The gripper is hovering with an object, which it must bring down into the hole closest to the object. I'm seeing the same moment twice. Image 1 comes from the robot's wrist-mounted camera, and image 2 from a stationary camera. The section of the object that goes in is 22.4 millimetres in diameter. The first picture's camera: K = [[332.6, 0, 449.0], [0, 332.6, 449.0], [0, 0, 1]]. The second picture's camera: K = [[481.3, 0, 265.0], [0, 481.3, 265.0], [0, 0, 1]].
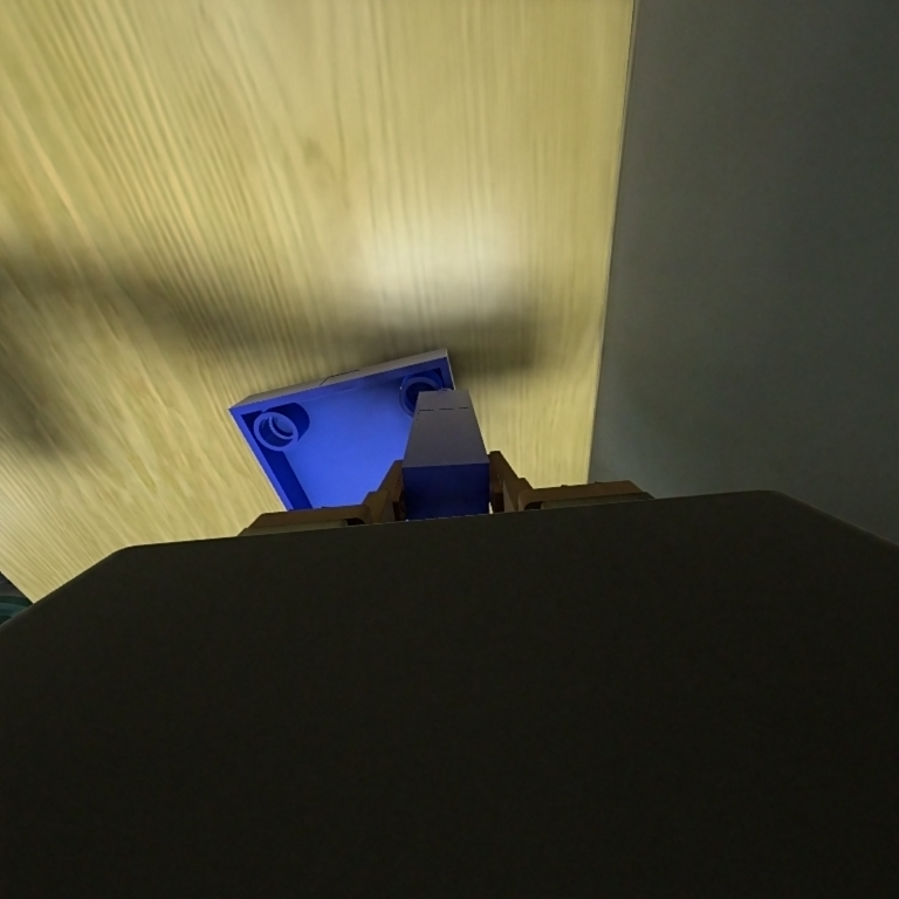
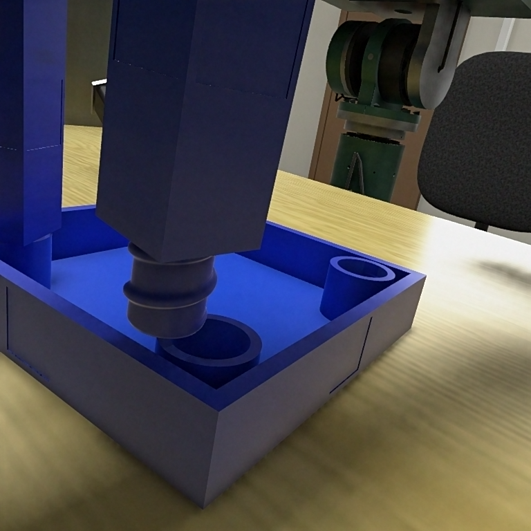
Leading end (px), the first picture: (444, 402)
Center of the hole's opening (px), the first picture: (421, 398)
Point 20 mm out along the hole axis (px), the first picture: (419, 408)
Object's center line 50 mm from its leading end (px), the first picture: (445, 428)
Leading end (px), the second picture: (165, 319)
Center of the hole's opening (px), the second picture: (210, 337)
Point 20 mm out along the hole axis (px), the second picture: (219, 275)
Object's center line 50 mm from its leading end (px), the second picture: (194, 131)
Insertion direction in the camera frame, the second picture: [-0.17, 0.93, 0.33]
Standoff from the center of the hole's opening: 0.0097 m
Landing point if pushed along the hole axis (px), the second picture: (162, 351)
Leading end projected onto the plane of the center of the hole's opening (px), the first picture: (444, 397)

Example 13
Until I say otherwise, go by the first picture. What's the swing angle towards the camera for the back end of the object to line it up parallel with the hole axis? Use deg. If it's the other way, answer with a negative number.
-3

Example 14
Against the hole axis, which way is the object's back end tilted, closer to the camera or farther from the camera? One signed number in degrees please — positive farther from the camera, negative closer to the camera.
-3

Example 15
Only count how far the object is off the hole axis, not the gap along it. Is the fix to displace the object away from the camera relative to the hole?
Yes

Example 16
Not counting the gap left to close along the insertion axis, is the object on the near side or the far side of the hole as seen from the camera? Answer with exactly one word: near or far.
near
